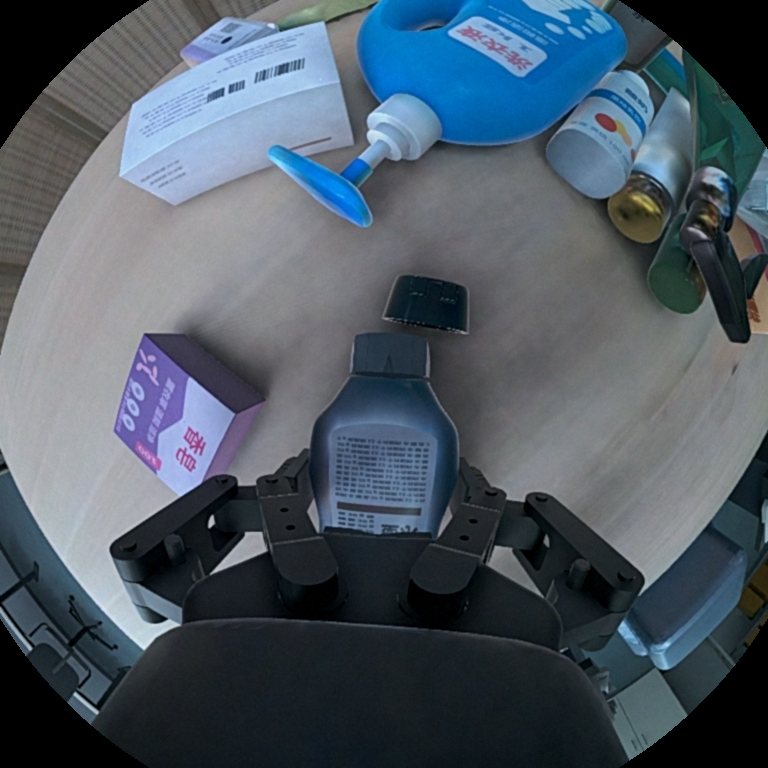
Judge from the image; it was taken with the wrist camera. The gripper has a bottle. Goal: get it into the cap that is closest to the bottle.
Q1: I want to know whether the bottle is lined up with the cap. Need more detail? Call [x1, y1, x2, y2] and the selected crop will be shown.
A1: [260, 260, 560, 560]
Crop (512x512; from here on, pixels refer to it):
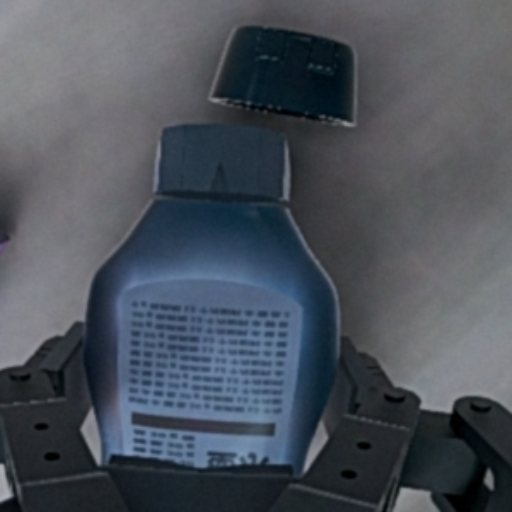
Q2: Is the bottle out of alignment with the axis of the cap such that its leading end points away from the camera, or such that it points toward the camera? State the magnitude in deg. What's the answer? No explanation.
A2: Away, 12 degrees
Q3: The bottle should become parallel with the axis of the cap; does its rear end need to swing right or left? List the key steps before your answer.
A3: Leading end at x=224, y=136
50 mm back along its center line: x=212, y=327
If it were straight, that would be at x=193, y=315
The difference has a component of 21.3 px right
At about 3.7 px/mm, that's 21.3 / 3.7 = 5.8 mm
Its rear end leans asin(5.8 / 50) = 7° that way, so its leading end points left
So: Left
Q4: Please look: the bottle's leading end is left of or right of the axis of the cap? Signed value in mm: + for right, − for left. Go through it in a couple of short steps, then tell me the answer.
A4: Leading end at x=224, y=136, cap at x=281, y=111
Gap along the axis ≈ 9.2 mm
Pushed straight in, it lands at x=230, y=102
Its miss has a component of 51.9 px left
Scale that way ≈ 3.78 px/mm
Offset = 51.9 / 3.78 = 13.7 mm
So: -13.7
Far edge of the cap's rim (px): x=278, y=113
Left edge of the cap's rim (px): x=217, y=100
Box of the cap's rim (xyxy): [217, 100, 344, 124]
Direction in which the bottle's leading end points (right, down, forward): [0.06, -1.00, 0.05]
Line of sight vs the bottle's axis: 79 degrees
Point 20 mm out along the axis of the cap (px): x=268, y=184
